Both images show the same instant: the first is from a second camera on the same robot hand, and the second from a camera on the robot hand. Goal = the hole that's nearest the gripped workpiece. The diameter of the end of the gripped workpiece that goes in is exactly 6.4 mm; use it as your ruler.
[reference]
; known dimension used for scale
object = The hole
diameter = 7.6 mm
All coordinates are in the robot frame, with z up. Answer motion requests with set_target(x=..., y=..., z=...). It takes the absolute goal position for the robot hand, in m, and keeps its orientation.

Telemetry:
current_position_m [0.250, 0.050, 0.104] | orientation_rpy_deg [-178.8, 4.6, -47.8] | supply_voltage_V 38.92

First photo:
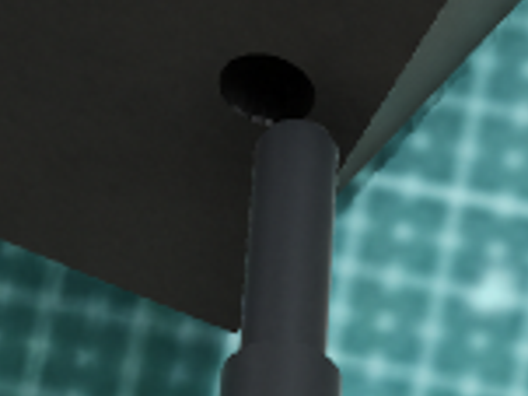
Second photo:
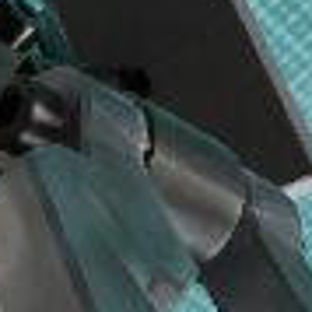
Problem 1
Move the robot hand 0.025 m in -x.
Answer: set_target(x=0.225, y=0.050, z=0.104)
